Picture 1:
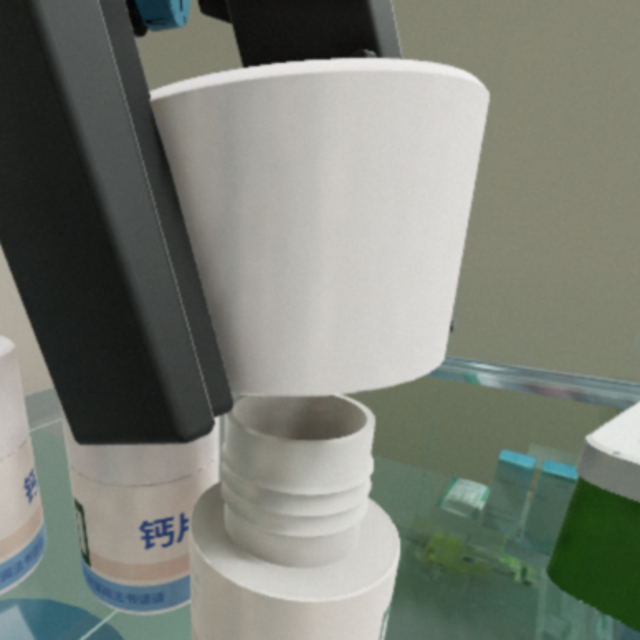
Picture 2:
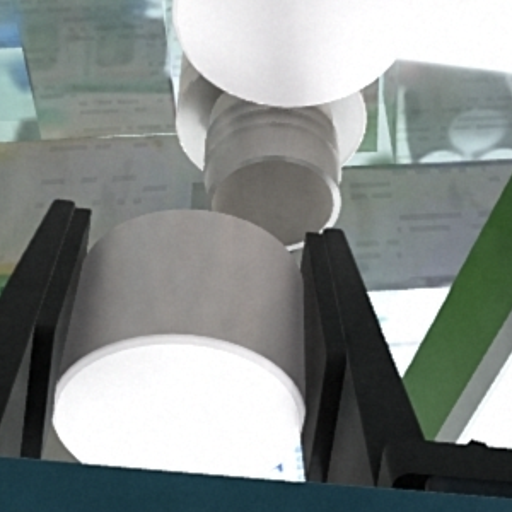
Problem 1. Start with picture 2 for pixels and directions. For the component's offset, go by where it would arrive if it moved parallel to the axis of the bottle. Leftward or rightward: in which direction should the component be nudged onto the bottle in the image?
Rightward
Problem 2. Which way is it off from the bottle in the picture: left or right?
Left
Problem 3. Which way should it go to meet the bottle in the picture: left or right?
Right
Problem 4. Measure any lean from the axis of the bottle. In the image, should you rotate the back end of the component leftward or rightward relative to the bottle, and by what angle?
Rightward, 2°
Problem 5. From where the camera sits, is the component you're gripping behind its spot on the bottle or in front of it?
Behind
